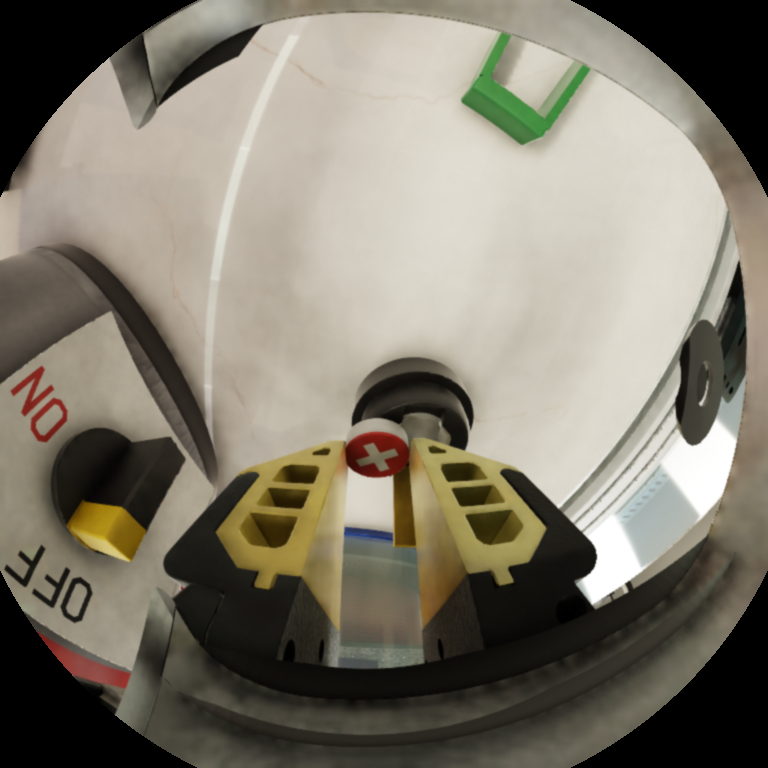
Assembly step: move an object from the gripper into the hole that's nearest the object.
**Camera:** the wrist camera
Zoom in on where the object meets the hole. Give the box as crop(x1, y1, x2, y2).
crop(200, 310, 460, 570)
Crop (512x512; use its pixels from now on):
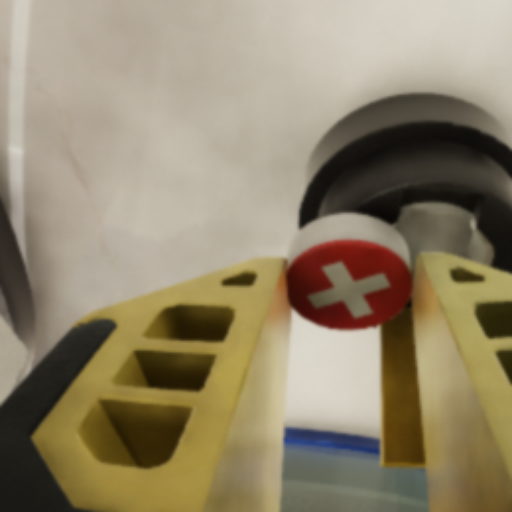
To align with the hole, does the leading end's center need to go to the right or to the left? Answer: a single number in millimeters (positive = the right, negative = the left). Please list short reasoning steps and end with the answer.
Leading end at [347, 259], hole at [428, 260]
Gap along the axis ≈ 5.4 mm
Pushed straight in, it lands at [347, 239]
Its miss has a component of 78.7 px to the left
Scale that way ≈ 5.25 px/mm
Offset = 78.7 / 5.25 = 15.0 mm
Answer: 15.0
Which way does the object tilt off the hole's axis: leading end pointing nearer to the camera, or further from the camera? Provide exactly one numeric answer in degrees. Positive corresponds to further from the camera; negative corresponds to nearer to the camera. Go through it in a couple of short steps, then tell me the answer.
If it were straight, the object would be seen about 42° from end-on
It's seen about 44° from end-on
Its rear end leans 44 - 42 = 2° further from the camera, so its leading end points nearer to the camera
Answer: -2
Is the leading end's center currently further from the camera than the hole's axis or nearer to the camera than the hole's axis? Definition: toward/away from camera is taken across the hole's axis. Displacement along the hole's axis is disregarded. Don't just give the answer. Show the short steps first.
Leading end at [347, 259], hole at [428, 260]
Gap along the axis ≈ 5.4 mm
Pushed straight in, it lands at [347, 239]
Its miss has a component of 27.9 px nearer to the camera
Scale that way ≈ 3.93 px/mm
Offset = 27.9 / 3.93 = 7.1 mm
Answer: Nearer
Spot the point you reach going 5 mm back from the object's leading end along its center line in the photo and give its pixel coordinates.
[348, 278]
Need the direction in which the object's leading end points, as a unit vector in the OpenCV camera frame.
[-0.03, -0.54, 0.84]
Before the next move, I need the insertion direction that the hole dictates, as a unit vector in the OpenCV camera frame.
[-0.02, -0.51, 0.86]
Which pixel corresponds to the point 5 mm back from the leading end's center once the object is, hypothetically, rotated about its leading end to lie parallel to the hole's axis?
[347, 278]
